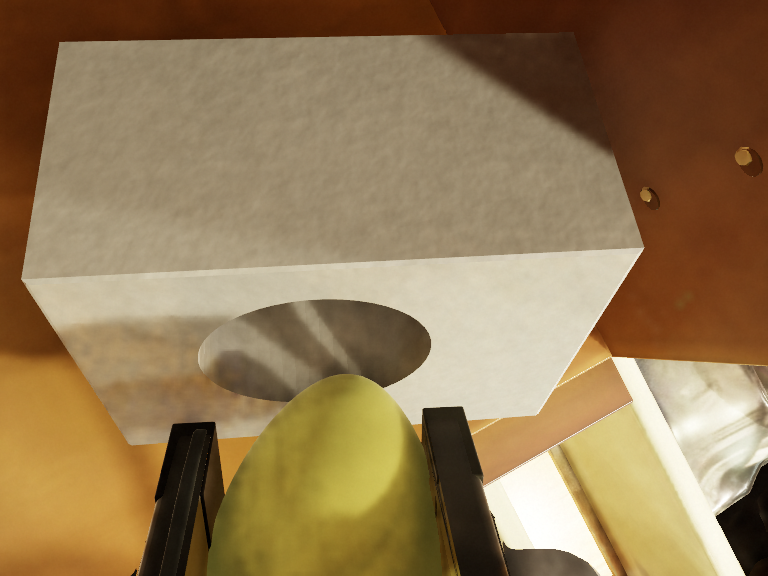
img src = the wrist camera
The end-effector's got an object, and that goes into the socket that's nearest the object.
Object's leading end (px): (352, 379)
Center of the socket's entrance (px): (316, 357)
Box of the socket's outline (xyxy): [197, 299, 431, 402]
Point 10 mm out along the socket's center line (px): (320, 413)
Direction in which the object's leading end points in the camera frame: [0.09, -0.82, 0.56]

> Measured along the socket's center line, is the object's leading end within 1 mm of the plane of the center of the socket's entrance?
Yes
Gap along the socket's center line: 0.5 mm
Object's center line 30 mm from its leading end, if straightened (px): (367, 554)
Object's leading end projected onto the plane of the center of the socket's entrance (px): (351, 376)

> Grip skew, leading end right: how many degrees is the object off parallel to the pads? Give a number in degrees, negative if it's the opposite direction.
9

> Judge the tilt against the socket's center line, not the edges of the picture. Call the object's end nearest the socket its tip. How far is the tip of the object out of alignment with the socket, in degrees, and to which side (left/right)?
11 degrees, right

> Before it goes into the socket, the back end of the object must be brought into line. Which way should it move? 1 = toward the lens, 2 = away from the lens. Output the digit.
2

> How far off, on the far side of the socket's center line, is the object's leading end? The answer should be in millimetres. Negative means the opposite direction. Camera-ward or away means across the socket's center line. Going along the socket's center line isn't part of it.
9.1
